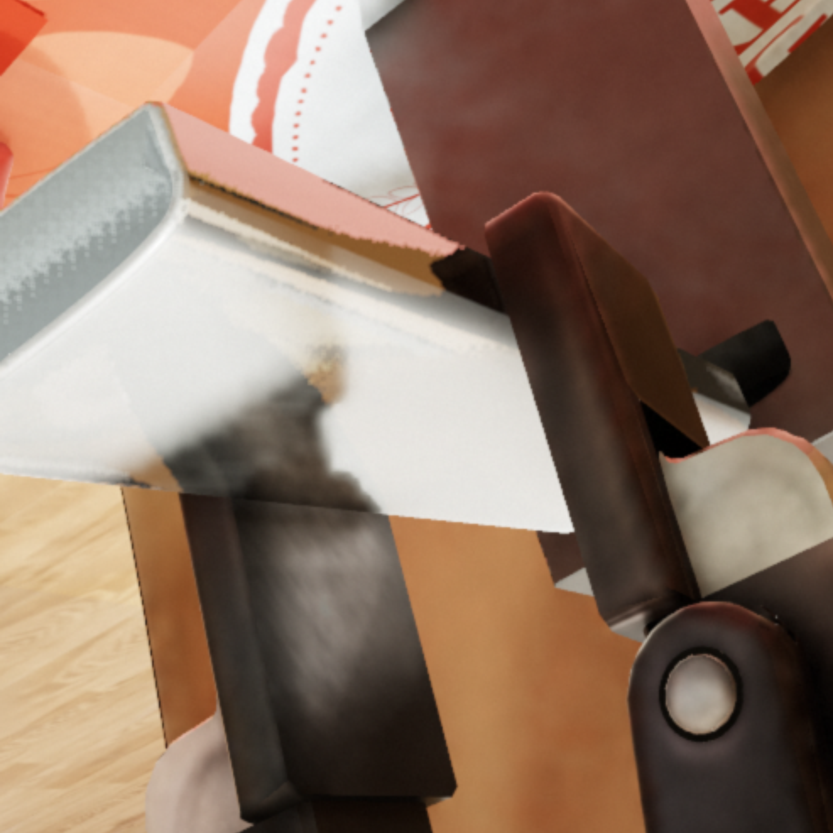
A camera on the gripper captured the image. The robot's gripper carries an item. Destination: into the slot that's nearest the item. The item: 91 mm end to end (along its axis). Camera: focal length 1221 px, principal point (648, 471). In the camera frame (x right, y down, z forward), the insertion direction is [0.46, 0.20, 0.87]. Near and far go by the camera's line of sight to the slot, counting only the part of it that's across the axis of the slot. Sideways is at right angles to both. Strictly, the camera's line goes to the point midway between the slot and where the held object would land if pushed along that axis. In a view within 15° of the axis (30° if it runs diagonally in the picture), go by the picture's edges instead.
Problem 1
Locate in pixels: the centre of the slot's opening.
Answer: (684, 404)
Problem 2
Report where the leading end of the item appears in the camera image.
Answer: (643, 458)
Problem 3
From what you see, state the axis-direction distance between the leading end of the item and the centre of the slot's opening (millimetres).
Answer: 10.1 mm
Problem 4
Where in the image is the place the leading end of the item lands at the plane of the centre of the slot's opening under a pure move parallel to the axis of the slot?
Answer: (678, 473)
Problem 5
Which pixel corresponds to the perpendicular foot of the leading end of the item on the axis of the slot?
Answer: (650, 384)
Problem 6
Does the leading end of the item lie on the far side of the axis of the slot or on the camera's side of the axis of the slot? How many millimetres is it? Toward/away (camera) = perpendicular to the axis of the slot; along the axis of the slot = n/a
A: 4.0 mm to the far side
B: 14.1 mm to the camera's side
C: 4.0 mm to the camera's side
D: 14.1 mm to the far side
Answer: C
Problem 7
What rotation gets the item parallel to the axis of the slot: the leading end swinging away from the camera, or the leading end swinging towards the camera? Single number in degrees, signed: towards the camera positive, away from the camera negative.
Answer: 6
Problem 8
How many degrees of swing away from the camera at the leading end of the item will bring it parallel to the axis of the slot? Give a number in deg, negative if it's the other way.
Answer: -6
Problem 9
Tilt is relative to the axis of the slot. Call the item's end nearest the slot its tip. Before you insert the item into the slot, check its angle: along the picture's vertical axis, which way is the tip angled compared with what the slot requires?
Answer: Up
